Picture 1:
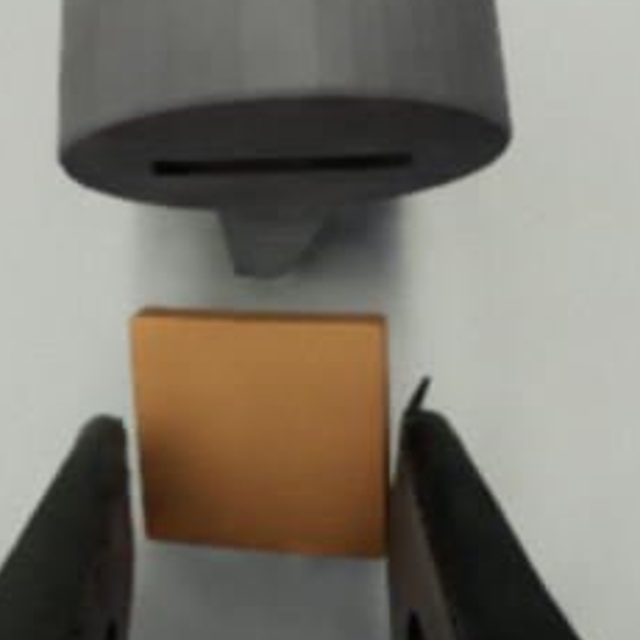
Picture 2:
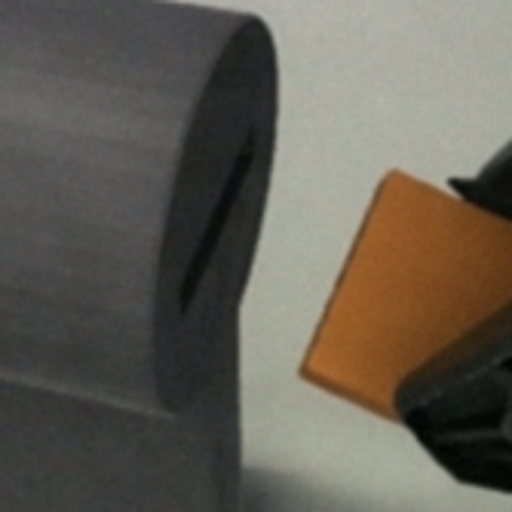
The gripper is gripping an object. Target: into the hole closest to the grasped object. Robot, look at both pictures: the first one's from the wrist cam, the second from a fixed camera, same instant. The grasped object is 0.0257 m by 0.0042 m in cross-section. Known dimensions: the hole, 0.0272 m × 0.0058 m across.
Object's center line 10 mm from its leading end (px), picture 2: (427, 310)
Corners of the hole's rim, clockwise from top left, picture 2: (254, 118), (255, 153), (181, 324), (178, 289)
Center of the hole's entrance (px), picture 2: (218, 219)
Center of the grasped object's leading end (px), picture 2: (343, 271)
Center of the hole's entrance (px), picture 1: (285, 165)

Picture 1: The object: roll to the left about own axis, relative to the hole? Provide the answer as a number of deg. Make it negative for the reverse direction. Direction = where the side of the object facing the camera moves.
+17

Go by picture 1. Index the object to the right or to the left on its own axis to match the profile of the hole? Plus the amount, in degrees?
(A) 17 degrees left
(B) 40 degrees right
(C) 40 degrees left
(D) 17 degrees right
D
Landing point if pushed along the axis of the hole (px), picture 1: (249, 167)
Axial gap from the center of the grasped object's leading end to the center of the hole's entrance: 15.3 mm
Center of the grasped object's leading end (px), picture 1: (255, 315)

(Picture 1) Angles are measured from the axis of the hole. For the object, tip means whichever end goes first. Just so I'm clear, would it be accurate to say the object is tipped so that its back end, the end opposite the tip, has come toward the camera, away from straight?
No

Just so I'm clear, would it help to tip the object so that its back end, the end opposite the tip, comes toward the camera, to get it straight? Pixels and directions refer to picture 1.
Yes
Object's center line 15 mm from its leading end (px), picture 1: (262, 453)
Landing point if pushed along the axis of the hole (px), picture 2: (208, 243)

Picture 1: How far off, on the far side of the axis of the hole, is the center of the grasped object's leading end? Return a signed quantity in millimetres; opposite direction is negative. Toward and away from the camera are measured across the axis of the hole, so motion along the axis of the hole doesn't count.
+0.1

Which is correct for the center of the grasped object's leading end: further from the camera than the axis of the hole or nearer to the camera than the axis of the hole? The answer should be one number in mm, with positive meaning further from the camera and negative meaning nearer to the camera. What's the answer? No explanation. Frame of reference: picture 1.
+0.1
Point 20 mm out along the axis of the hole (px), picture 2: (395, 254)
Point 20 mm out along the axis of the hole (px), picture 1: (295, 361)

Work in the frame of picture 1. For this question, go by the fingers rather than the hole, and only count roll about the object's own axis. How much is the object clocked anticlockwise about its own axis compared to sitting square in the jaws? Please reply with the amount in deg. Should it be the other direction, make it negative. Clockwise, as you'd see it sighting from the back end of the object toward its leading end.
+14
